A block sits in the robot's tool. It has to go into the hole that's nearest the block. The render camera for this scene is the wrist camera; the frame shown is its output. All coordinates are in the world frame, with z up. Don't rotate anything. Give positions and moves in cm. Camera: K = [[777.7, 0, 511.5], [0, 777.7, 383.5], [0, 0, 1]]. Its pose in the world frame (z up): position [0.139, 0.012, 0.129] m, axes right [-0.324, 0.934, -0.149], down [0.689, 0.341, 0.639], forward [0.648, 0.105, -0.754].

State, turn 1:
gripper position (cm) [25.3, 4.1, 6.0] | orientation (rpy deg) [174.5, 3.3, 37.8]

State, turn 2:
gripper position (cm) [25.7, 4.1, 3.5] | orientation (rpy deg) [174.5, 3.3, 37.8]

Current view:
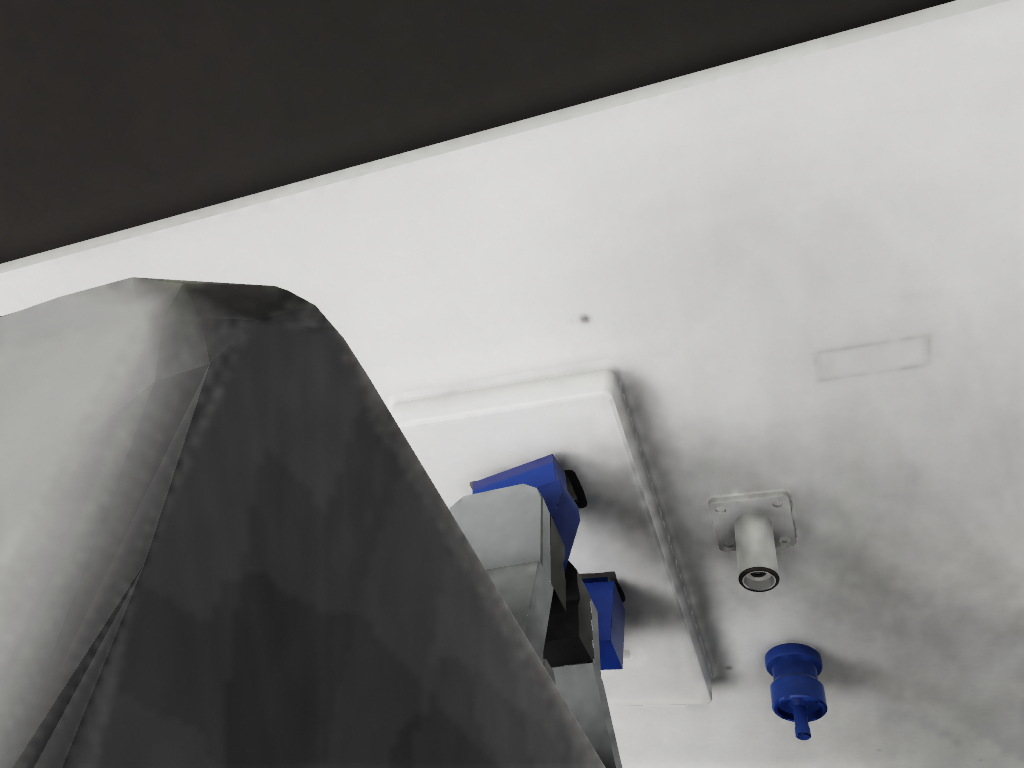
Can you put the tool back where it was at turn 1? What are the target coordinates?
[25.3, 4.1, 6.0]
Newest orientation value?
[174.5, 3.3, 37.8]
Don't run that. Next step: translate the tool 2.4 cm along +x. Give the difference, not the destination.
[2.4, 0.0, 0.0]
